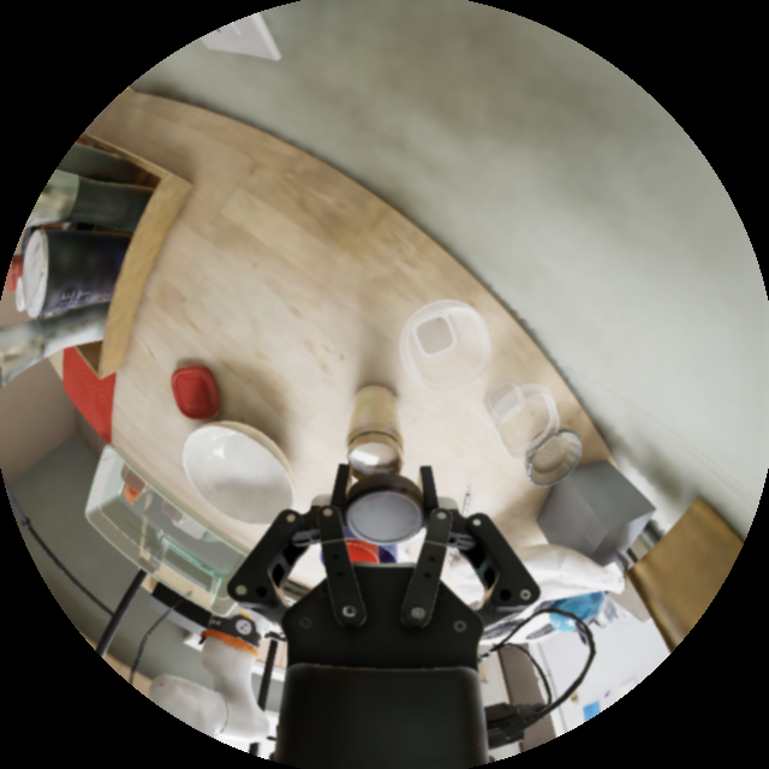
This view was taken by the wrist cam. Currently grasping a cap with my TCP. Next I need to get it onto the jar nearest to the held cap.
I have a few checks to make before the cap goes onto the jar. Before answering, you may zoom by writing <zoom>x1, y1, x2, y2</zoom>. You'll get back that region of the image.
<zoom>300, 400, 460, 560</zoom>
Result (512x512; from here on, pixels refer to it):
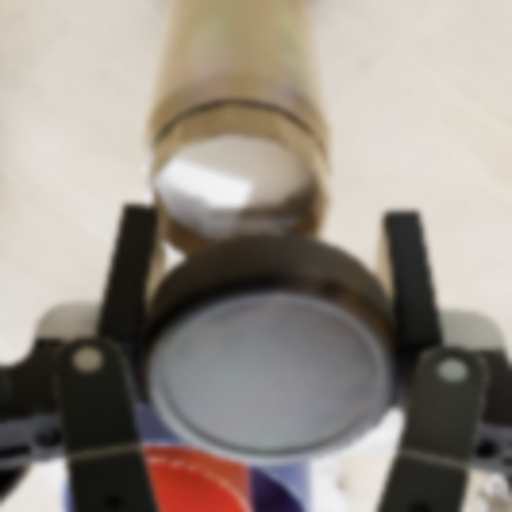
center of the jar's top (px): [236, 209]
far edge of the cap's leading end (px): [268, 421]
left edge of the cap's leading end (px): [144, 331]
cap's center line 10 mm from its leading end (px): [271, 364]
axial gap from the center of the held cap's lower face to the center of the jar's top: 3.64 cm
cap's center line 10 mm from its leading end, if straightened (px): [270, 369]
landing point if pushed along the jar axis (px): [267, 219]
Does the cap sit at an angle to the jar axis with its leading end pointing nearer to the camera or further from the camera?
further
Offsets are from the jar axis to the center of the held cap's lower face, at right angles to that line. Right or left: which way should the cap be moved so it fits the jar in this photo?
left
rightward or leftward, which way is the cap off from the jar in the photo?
rightward
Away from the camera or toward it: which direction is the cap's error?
Away from the camera.
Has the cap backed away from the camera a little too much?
Yes
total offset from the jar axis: 0.76 cm
